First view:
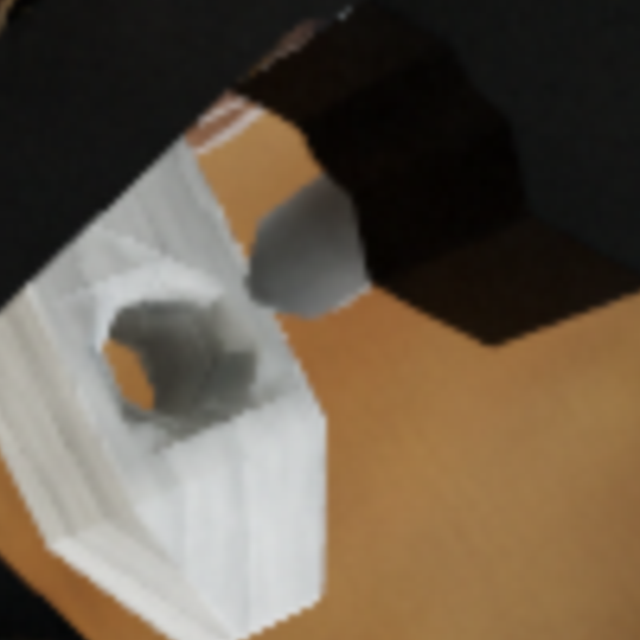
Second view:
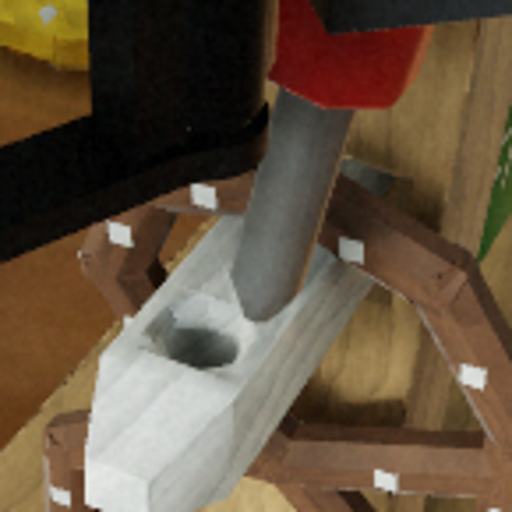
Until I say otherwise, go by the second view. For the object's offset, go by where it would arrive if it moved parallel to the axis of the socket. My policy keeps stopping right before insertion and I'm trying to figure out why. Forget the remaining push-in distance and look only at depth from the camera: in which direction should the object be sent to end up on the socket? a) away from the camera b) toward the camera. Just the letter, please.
a
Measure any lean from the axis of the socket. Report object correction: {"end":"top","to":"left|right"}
{"end":"top","to":"left"}
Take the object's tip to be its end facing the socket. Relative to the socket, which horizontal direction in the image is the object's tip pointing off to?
Left
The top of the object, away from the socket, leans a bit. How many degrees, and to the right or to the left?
8° to the right
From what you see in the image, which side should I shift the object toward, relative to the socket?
The left
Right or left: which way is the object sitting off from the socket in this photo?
right
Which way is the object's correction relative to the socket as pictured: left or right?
Left
